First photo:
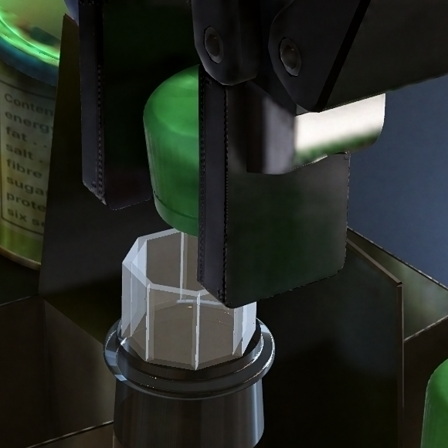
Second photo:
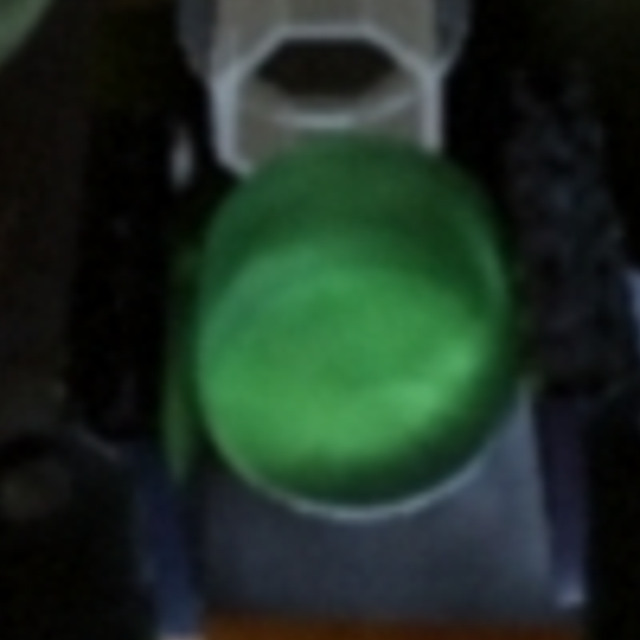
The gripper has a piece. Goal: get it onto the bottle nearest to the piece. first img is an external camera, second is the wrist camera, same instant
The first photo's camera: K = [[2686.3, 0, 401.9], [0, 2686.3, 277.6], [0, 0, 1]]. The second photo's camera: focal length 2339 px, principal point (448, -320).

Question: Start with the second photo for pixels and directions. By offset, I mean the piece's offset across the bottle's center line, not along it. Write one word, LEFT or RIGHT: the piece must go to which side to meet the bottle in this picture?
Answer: LEFT
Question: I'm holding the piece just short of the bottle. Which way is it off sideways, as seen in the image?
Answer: Right.
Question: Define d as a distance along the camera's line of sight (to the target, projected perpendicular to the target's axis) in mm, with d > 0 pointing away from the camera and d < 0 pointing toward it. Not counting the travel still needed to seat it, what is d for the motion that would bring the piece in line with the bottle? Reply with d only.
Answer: -9.2
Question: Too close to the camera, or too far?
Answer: Too far.
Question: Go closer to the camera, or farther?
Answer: Closer.
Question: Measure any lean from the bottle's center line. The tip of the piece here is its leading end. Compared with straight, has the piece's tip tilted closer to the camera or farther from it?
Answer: Farther from the camera.
